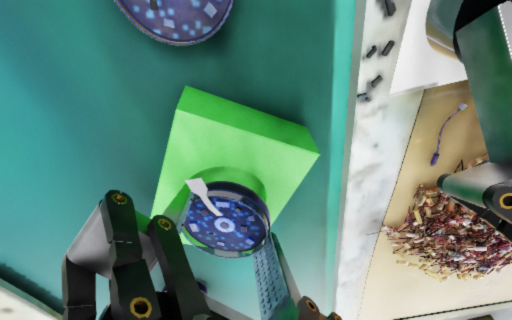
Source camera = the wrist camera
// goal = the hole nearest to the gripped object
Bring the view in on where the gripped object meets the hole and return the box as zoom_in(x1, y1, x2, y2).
zoom_in(150, 150, 300, 300)
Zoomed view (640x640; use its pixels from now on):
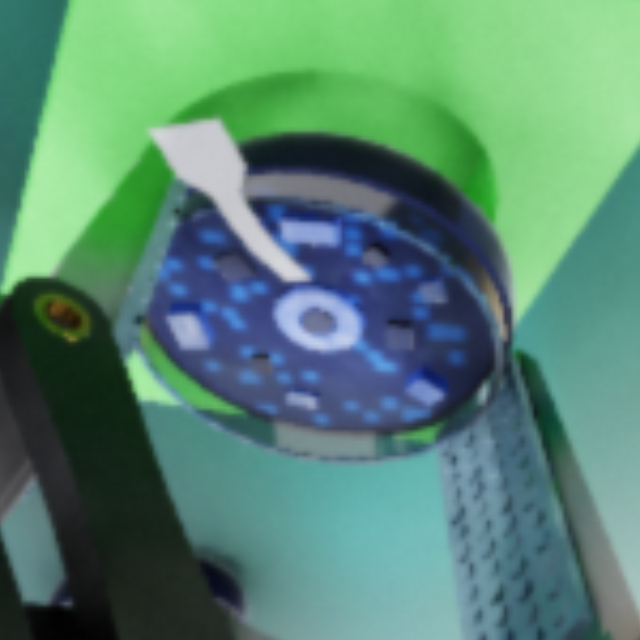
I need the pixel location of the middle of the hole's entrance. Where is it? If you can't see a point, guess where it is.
[317, 211]
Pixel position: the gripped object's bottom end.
[337, 256]
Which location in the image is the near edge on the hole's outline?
[318, 69]
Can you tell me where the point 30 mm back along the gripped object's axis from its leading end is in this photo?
[297, 393]
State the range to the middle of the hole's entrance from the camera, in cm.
19.4 cm
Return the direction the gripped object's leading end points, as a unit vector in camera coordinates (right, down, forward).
[0.12, -0.54, 0.83]
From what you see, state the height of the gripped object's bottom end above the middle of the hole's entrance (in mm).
8 mm
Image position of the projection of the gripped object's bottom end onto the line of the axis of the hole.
[317, 243]
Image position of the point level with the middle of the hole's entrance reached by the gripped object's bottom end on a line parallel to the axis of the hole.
[337, 224]
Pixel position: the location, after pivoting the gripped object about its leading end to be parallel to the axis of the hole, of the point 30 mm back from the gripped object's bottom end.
[337, 402]
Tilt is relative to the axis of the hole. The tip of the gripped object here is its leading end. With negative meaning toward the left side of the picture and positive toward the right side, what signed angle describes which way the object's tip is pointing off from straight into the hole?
+12°
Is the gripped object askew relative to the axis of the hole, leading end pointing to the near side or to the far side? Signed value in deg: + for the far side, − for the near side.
3
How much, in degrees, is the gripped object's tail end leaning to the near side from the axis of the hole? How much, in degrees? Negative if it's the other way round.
3
